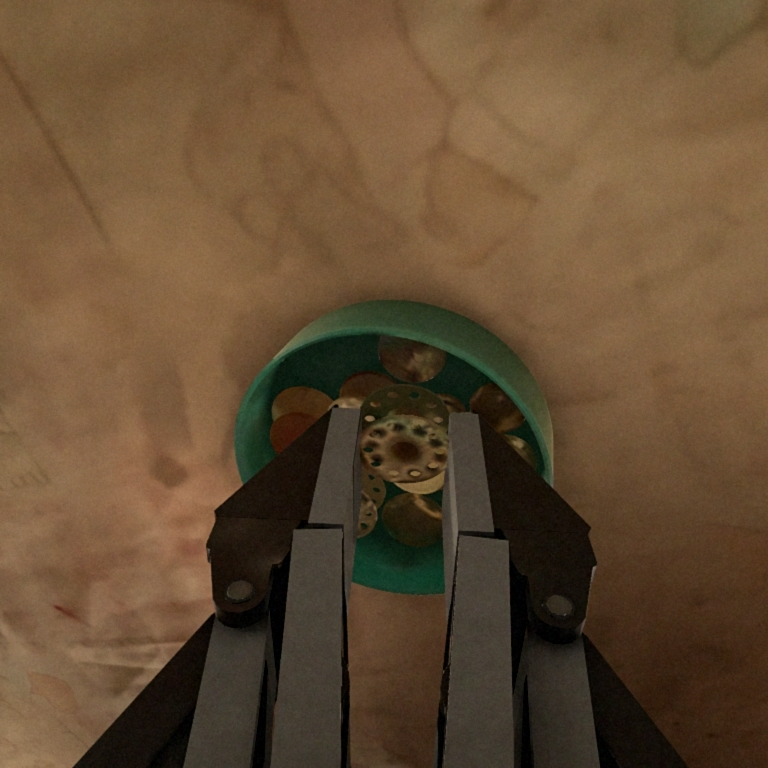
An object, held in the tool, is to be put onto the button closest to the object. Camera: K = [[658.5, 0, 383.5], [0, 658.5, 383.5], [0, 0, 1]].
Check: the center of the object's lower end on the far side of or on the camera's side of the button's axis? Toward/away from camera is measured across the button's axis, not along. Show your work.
Leading end at (403, 417), button at (410, 354)
Gap along the axis ≈ 23.4 mm
Pushed straight on, it lands at (422, 368)
Its miss has a component of 8.7 px away from the camera
Scale that way ≈ 3.37 px/mm
Offset = 8.7 / 3.37 = 2.6 mm
Final answer: far side
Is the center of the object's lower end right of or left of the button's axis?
right
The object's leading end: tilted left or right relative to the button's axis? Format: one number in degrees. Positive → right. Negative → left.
-13
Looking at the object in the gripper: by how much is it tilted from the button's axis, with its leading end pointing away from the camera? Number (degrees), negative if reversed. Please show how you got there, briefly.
Leading end at (403, 417)
10 mm back along its center line: (402, 449)
If it were straight, that would be at (394, 443)
The difference has a component of 3.2 px away from the camera
At about 3.68 px/mm, that's 3.2 / 3.68 = 0.9 mm
Its back end leans asin(0.9 / 10) = 5° that way, so its leading end points towards the camera
Final answer: -5
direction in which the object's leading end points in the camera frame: [0.05, -0.63, 0.77]
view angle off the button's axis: 30°
